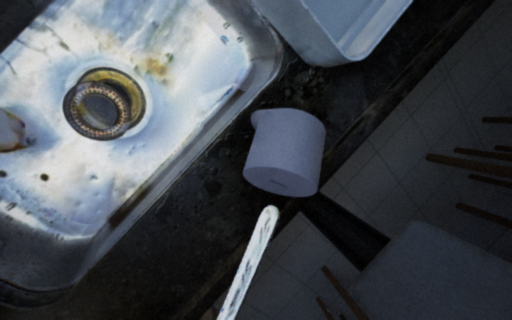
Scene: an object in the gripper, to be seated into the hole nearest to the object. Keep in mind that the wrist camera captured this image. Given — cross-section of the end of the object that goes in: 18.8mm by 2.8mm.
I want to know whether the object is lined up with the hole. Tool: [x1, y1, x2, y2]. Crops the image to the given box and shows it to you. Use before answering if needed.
[210, 160, 360, 310]
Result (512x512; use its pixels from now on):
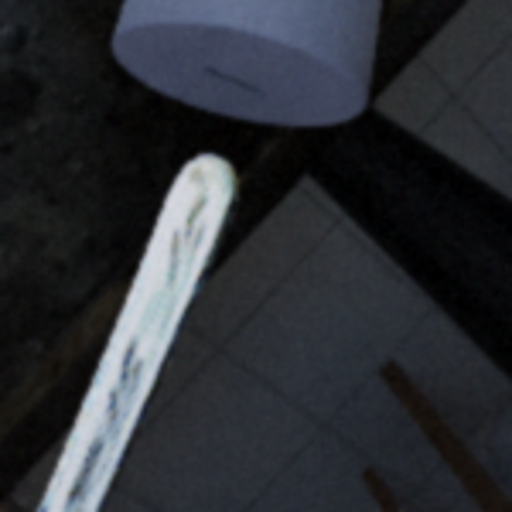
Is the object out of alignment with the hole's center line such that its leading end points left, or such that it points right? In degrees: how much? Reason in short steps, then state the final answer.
Leading end at [222, 157]
50 mm back along its center line: [136, 354]
If it were straight, that would be at [173, 370]
The difference has a component of 40.5 px left
At about 4.4 px/mm, that's 40.5 / 4.4 = 9.2 mm
Its back end leans asin(9.2 / 50) = 11° that way, so its leading end points right
So: 11 deg right
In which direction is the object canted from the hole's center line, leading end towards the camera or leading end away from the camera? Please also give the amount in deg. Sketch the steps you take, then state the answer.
If it were straight, the object would be seen about 77° from end-on
It's seen about 77° from end-on
Its back end leans 77 - 77 = 0°
So: 0 deg
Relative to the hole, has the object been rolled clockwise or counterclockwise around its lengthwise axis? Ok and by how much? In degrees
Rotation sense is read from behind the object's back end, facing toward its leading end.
5 deg clockwise
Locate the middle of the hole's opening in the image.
[234, 80]
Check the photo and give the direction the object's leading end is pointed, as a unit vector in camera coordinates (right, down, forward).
[0.43, -0.82, 0.38]
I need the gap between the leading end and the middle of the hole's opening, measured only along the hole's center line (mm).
20.9
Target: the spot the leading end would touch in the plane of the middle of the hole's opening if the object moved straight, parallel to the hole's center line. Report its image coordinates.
[239, 82]
